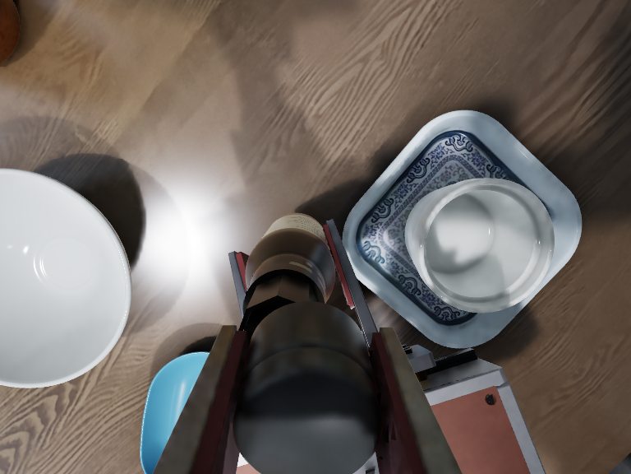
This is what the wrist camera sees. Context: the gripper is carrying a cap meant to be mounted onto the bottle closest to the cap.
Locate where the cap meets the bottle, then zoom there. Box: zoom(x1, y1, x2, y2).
zoom(210, 250, 420, 460)
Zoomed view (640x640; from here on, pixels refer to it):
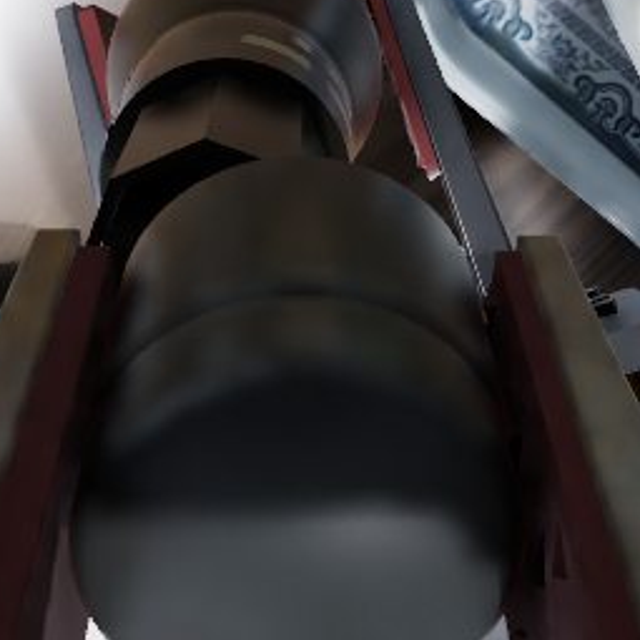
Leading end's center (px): (297, 318)
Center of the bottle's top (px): (210, 266)
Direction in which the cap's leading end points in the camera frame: [-0.02, -0.29, 0.96]
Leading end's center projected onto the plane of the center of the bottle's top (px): (297, 262)

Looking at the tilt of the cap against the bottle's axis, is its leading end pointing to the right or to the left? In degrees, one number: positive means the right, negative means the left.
-1

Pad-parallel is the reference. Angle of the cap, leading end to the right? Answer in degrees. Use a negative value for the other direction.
0

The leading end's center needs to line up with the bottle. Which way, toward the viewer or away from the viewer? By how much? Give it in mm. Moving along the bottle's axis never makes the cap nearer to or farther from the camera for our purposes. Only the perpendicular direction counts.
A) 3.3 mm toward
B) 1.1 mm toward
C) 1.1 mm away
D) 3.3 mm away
C

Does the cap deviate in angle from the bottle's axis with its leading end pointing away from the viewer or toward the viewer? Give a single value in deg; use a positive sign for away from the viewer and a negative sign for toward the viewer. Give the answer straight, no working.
-8

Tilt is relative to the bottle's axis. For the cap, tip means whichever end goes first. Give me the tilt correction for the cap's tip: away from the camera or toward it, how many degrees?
Away from the camera, 8°

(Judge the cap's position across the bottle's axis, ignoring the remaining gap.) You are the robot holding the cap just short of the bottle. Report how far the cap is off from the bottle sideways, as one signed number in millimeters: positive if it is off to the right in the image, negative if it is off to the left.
+8.4 mm
